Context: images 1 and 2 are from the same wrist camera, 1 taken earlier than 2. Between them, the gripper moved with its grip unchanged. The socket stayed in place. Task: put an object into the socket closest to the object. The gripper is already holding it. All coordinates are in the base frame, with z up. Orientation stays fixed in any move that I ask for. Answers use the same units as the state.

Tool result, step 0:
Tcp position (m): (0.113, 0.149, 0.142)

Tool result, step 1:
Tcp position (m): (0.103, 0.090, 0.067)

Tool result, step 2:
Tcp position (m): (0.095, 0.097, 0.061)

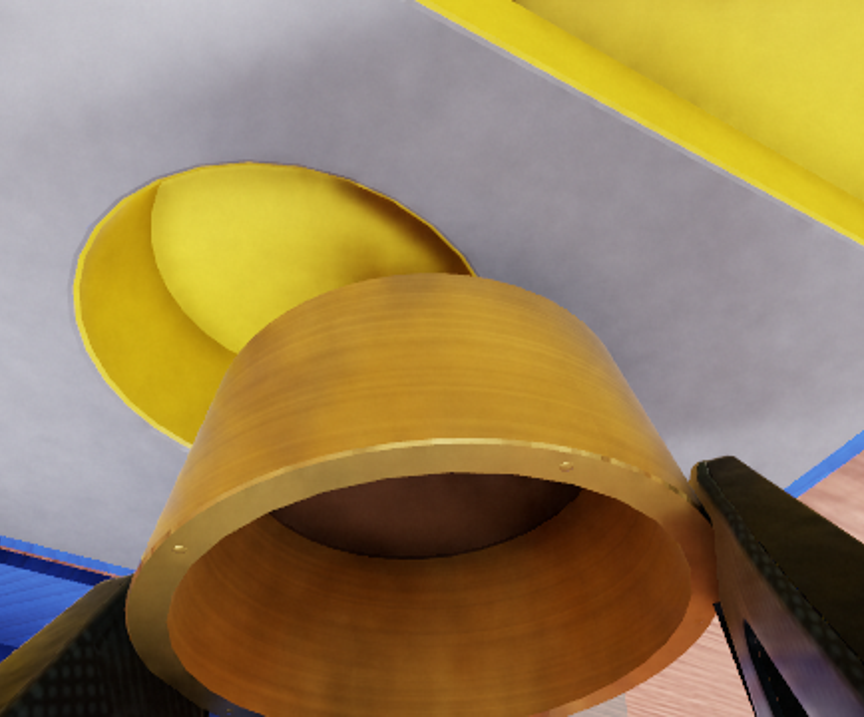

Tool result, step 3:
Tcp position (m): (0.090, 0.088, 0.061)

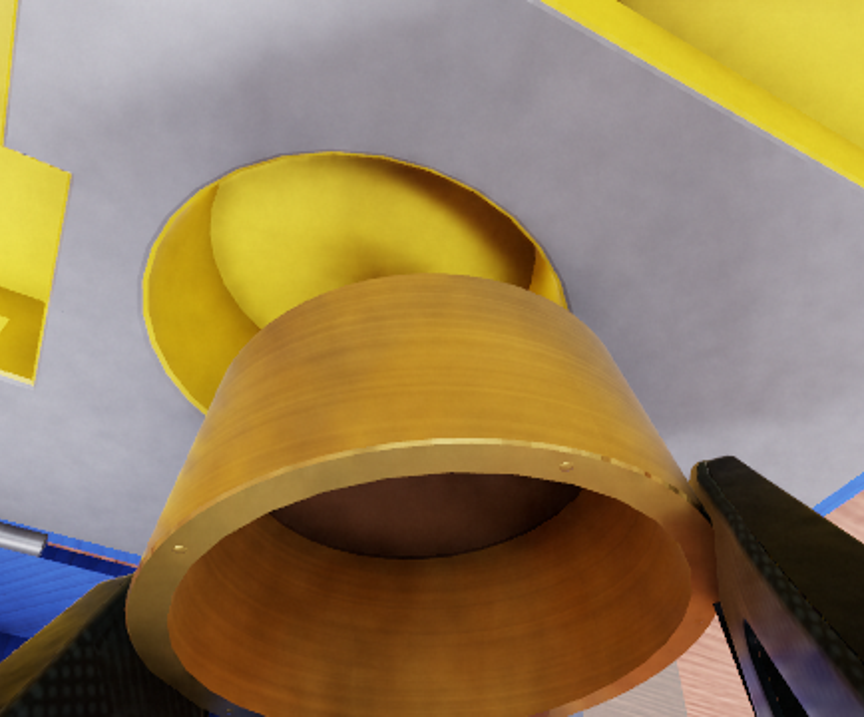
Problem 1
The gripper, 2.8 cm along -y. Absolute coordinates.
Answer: (0.090, 0.060, 0.061)
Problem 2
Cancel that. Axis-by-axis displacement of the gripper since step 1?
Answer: (-0.013, -0.002, -0.006)
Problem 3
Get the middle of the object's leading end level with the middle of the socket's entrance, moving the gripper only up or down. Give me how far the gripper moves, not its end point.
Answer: (0.000, 0.000, -0.016)
